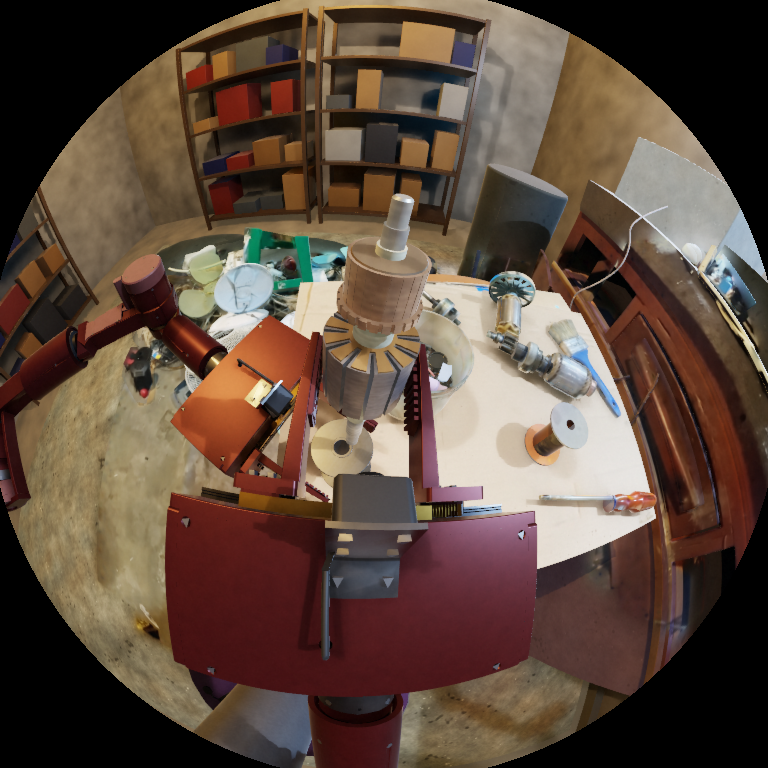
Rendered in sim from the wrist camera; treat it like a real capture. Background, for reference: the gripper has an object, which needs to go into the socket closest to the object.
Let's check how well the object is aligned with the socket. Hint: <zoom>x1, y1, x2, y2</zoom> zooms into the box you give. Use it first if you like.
<zoom>300, 400, 400, 500</zoom>
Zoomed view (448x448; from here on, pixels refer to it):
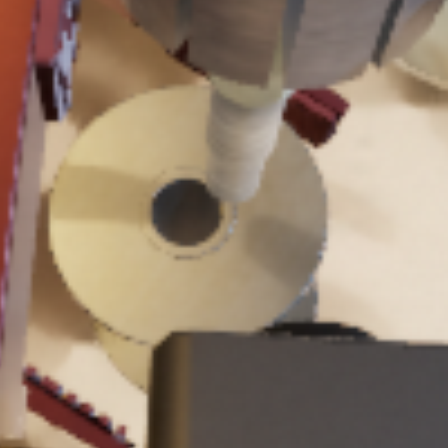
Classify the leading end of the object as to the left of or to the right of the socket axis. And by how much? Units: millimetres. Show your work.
Lower end at (231, 180), socket at (187, 212)
Gap along the axis ≈ 14.9 mm
Pushed straight in, it lands at (234, 207)
Its miss has a component of 47.4 px to the right
Scale that way ≈ 5.12 px/mm
Offset = 47.4 / 5.12 = 9.3 mm
Final answer: right, 9.3 mm
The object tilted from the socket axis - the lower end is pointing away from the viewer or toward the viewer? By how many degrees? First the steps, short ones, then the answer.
If it were straight, the object would be seen about 21° from end-on
It's seen about 24° from end-on
Its top leans 24 - 21 = 3° away from the viewer, so its lower end points toward the viewer
Final answer: toward, 3°
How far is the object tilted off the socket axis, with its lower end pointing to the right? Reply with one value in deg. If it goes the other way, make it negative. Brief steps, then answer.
Lower end at (231, 180)
50 mm back along its center line: (257, 46)
If it were straight, that would be at (222, 61)
The difference has a component of 37.0 px to the right
At about 6.74 px/mm, that's 37.0 / 6.74 = 5.5 mm
Its top leans asin(5.5 / 50) = 6° that way, so its lower end points to the left
Final answer: -6
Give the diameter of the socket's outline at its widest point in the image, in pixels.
70 px
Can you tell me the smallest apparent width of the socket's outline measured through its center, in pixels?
66 px
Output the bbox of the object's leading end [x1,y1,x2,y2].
[204, 156, 258, 205]
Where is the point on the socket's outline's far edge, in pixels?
(182, 179)
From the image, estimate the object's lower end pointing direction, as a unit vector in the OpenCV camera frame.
[-0.18, 0.57, 0.80]
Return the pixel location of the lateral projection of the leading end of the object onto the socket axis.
(181, 185)
